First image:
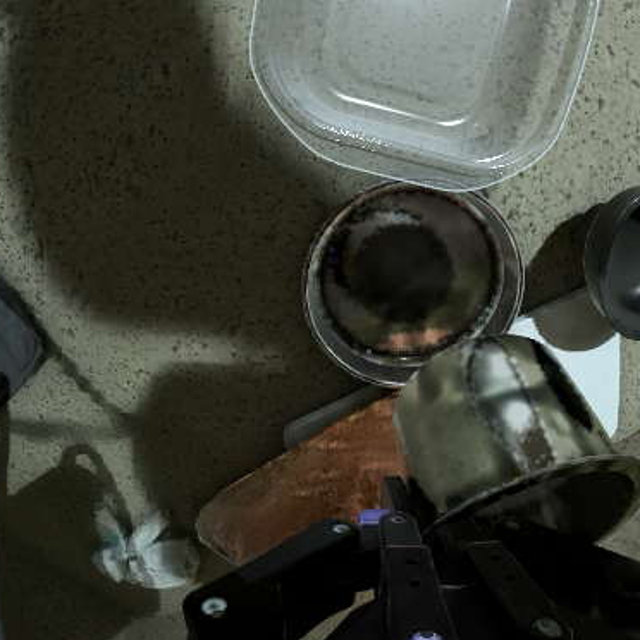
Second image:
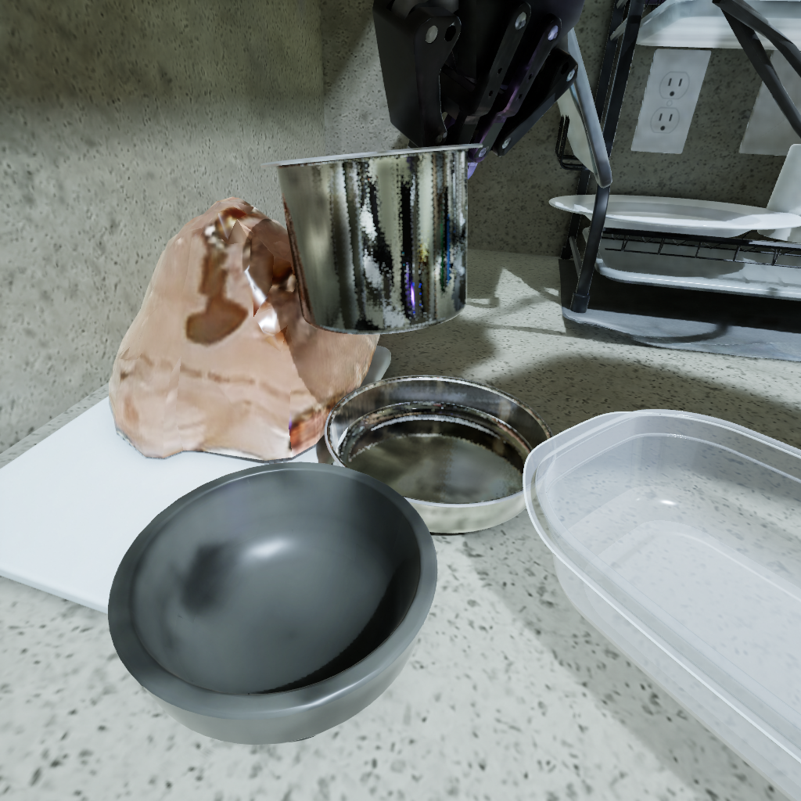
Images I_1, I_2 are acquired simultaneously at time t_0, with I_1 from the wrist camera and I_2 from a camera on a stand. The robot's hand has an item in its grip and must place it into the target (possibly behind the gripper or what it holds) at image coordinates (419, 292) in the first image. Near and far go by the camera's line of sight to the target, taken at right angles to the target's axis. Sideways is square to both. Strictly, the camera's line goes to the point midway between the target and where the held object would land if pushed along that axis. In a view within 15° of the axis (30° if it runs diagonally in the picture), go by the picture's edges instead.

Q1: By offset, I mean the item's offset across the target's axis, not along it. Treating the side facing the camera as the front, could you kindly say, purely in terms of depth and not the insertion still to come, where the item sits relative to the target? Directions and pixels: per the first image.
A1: Behind it
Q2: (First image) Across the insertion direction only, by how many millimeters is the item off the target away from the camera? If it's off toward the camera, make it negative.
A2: +34.9 mm
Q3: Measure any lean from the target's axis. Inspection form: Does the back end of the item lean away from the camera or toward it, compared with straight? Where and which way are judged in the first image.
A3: The back end leans 7° away from the camera.
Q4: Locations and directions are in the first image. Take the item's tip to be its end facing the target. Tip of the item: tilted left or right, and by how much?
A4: Right by 4°
